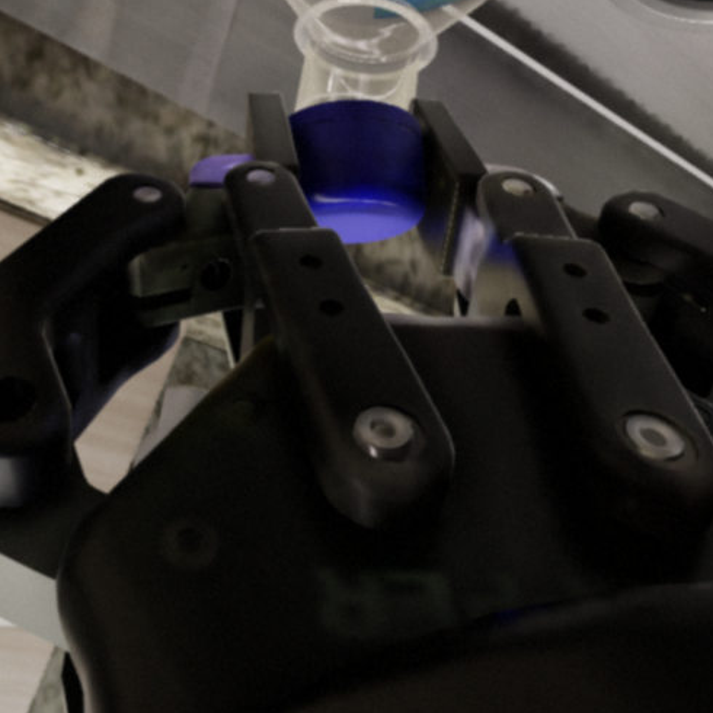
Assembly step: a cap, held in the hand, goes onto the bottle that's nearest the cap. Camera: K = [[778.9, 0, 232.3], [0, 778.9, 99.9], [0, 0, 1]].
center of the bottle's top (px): (352, 121)
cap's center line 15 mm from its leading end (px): (351, 200)
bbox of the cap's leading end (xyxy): [275, 98, 419, 163]
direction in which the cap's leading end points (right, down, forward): [0.01, -0.87, 0.49]
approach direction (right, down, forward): [0.20, -0.86, 0.47]
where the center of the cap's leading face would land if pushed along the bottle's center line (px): (350, 113)
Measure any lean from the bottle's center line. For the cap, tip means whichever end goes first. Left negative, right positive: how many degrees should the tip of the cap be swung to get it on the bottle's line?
11°
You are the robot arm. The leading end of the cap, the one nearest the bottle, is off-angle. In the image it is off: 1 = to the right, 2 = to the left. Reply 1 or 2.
2
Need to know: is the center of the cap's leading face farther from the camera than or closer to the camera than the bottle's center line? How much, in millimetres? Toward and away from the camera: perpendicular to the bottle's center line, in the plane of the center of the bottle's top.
closer, 3.3 mm
